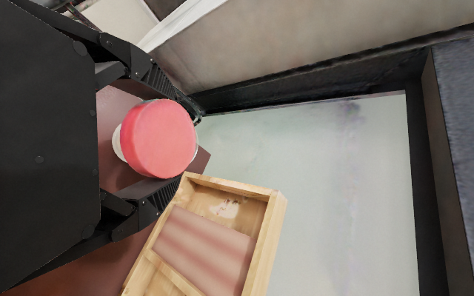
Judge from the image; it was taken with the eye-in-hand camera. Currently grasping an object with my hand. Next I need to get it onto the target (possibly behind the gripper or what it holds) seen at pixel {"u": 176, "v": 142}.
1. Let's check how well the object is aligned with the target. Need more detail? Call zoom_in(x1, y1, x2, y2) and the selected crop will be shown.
zoom_in(20, 10, 230, 220)
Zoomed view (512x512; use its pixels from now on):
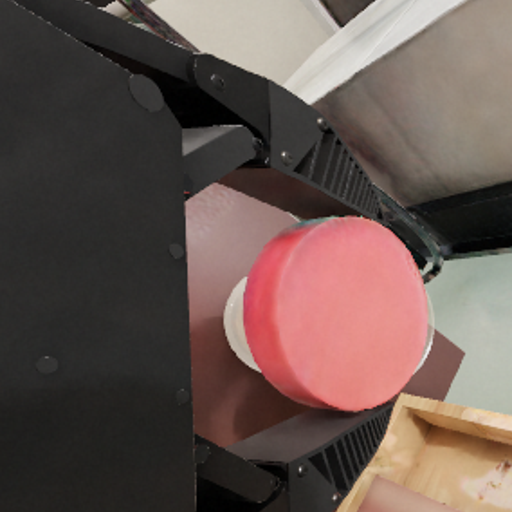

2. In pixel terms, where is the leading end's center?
x=338, y=314

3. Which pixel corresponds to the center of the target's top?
x=381, y=324

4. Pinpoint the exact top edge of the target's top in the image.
x=382, y=256

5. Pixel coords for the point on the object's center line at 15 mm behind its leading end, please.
x=367, y=314

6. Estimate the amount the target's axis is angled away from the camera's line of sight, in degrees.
33 degrees

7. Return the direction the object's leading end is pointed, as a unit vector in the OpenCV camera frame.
[-0.91, -0.02, 0.41]

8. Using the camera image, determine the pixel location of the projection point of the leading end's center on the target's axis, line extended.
x=407, y=325

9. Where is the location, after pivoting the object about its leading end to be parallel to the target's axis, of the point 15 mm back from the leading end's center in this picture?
x=359, y=314

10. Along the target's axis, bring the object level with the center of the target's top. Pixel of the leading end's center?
x=314, y=314

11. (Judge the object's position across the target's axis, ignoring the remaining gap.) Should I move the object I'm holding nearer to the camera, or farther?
I should move it farther.

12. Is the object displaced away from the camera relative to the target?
No

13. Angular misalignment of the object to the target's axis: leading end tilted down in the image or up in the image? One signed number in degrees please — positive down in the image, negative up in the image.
1

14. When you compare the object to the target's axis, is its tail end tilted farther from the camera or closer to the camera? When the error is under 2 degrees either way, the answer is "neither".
farther

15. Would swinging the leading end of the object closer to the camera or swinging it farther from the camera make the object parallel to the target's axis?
farther

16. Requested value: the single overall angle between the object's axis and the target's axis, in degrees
14 degrees

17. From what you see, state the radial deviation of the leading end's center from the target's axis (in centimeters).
3.23 cm
